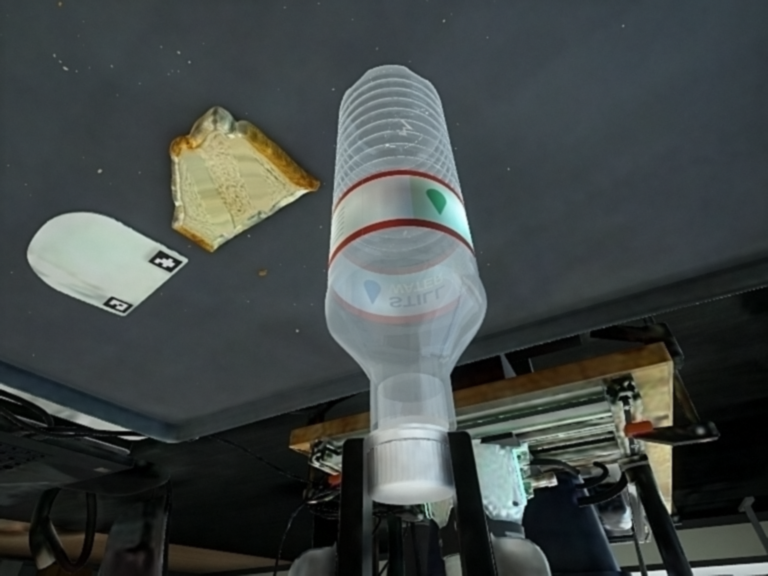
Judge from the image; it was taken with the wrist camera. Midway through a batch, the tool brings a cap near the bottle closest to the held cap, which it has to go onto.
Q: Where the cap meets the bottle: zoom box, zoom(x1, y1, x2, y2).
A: zoom(340, 380, 490, 530)
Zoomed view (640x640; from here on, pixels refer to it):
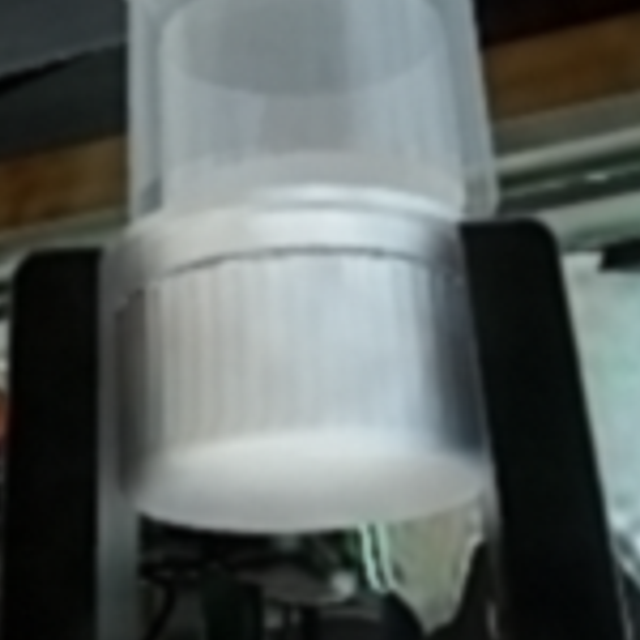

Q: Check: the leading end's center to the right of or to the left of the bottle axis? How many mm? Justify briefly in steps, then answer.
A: Leading end at (290, 247), bottle at (313, 210)
Gap along the axis ≈ 2.5 mm
Pushed straight on, it lands at (288, 212)
Its miss has a component of 25.0 px to the left
Scale that way ≈ 13.69 px/mm
Offset = 25.0 / 13.69 = 1.8 mm
Final answer: left, 1.8 mm

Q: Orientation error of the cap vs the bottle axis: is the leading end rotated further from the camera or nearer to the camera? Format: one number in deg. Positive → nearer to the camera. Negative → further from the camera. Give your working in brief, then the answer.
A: If it were straight, the cap would be seen about 71° from end-on
It's seen about 72° from end-on
Its tail end leans 72 - 71 = 1° further from the camera, so its leading end points nearer to the camera
Final answer: +1

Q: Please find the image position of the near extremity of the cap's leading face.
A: (285, 178)

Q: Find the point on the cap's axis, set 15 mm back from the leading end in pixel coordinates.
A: (305, 472)

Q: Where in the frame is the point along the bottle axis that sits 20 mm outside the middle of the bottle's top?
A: (335, 509)

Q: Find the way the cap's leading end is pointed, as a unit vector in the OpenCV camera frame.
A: [-0.03, -0.79, 0.61]

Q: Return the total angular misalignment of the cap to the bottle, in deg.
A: 1°
